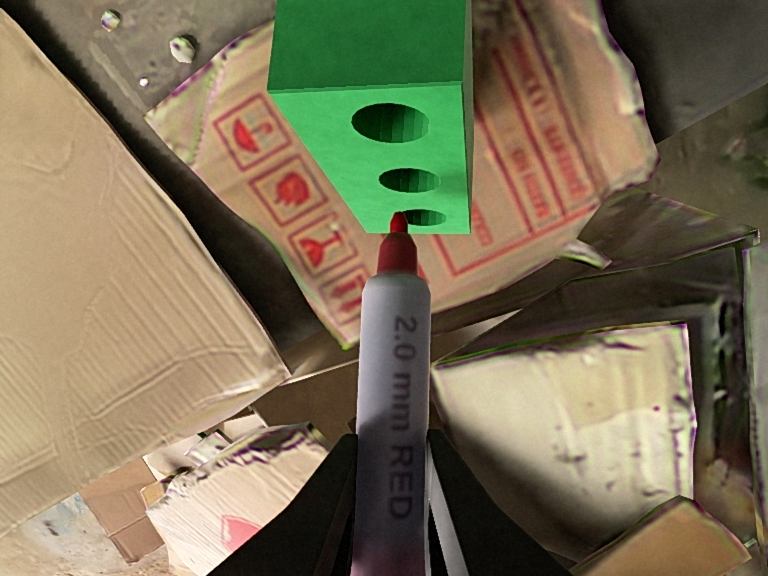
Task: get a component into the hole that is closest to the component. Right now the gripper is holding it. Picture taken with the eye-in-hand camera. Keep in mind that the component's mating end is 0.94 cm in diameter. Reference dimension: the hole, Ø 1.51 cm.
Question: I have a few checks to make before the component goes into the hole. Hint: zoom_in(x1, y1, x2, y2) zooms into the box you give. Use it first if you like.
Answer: zoom_in(310, 110, 540, 340)
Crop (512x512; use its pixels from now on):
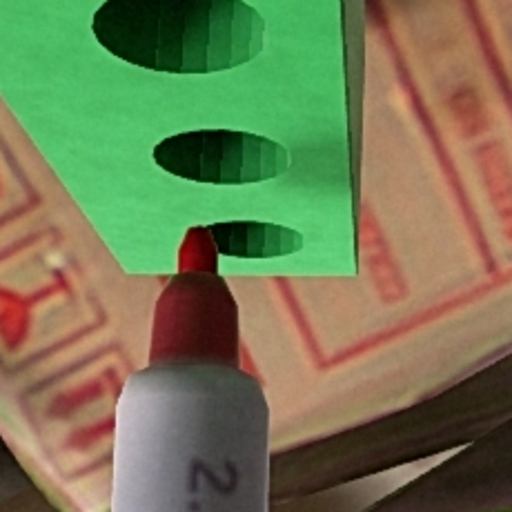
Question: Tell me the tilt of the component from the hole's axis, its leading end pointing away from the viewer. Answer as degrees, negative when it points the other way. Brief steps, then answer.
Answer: Leading end at [198, 225]
20 mm back along its center line: [193, 408]
If it were straight, that would be at [187, 407]
The difference has a component of 0.6 px away from the viewer
At about 1.7 px/mm, that's 0.6 / 1.7 = 0.4 mm
Its rear end leans asin(0.4 / 20) = 1° that way, so its leading end points toward the viewer
Final answer: -1
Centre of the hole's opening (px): [221, 158]
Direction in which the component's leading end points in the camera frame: [0.04, -0.98, 0.17]
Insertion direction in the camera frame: [0.06, -0.98, 0.19]
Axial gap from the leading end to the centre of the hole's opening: 7.8 mm
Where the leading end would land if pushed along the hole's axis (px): [203, 157]
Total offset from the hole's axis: 2.0 mm
